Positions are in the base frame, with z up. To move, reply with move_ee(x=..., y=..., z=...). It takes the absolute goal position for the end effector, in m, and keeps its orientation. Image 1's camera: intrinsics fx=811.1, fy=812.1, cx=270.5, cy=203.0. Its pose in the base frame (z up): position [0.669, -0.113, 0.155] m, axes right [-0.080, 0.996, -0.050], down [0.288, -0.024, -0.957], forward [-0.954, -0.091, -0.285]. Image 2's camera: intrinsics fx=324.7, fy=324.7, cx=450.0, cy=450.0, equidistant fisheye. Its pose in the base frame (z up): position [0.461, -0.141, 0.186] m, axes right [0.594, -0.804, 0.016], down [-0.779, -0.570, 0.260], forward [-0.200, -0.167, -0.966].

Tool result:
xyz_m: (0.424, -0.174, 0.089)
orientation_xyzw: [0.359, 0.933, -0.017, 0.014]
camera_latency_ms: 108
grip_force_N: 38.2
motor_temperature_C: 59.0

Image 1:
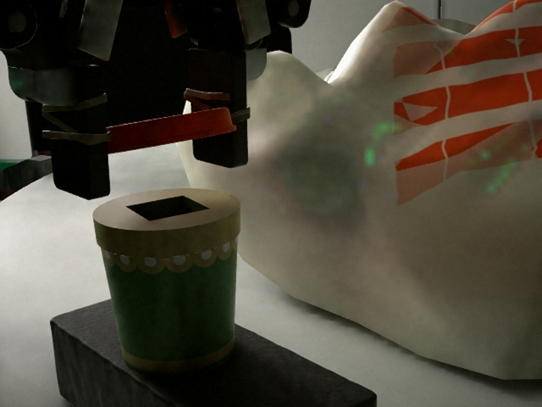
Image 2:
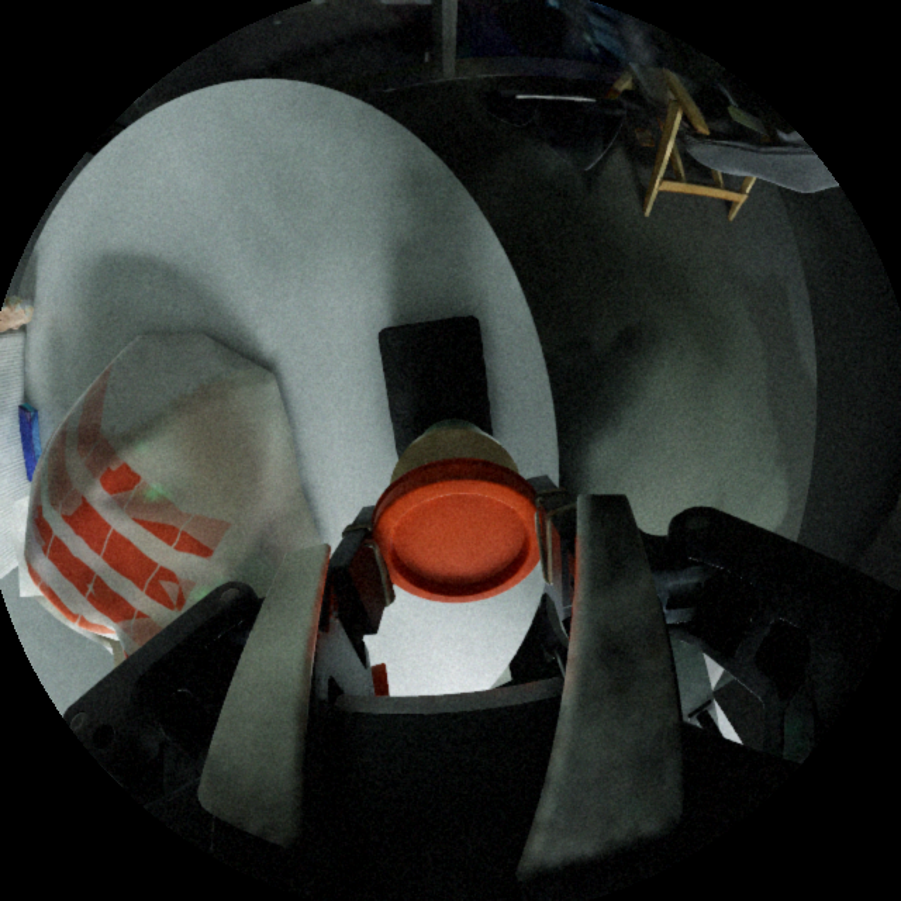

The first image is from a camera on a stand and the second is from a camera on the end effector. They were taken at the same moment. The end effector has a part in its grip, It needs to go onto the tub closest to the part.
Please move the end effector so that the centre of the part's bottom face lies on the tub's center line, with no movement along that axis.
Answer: move_ee(x=0.427, y=-0.171, z=0.089)
